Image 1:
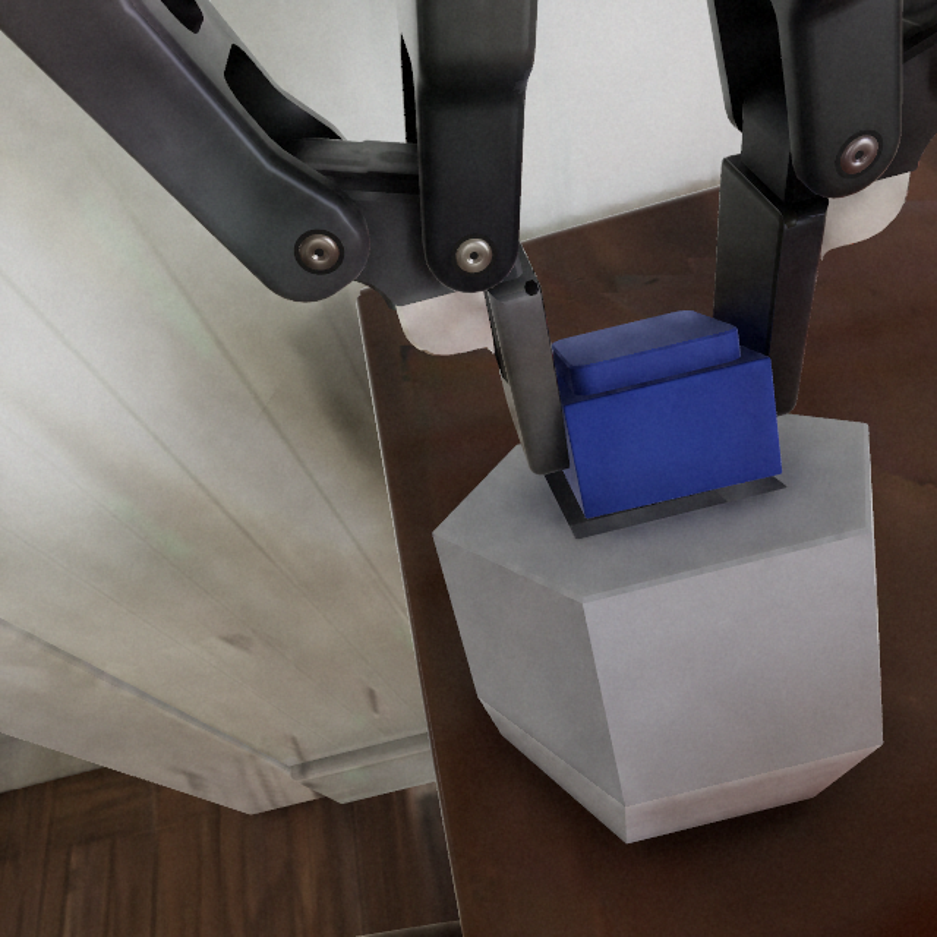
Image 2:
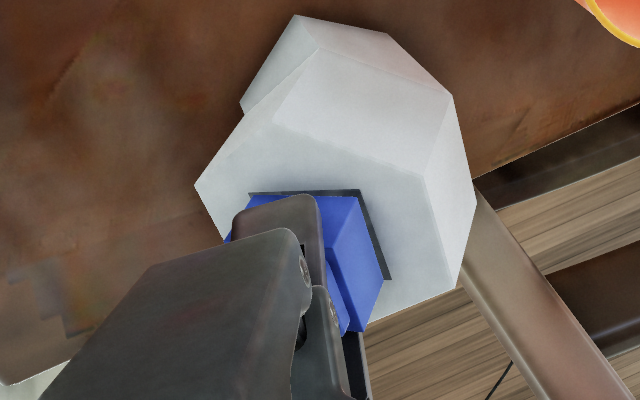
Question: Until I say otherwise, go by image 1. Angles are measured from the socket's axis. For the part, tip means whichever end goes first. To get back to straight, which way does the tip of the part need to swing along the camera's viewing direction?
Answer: Away from the camera

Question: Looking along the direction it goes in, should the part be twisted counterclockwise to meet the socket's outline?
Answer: Yes.

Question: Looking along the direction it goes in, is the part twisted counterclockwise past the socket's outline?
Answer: No.

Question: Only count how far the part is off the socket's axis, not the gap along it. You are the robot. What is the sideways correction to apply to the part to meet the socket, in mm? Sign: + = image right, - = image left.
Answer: -1.6 mm

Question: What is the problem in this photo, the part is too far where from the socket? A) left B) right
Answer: B
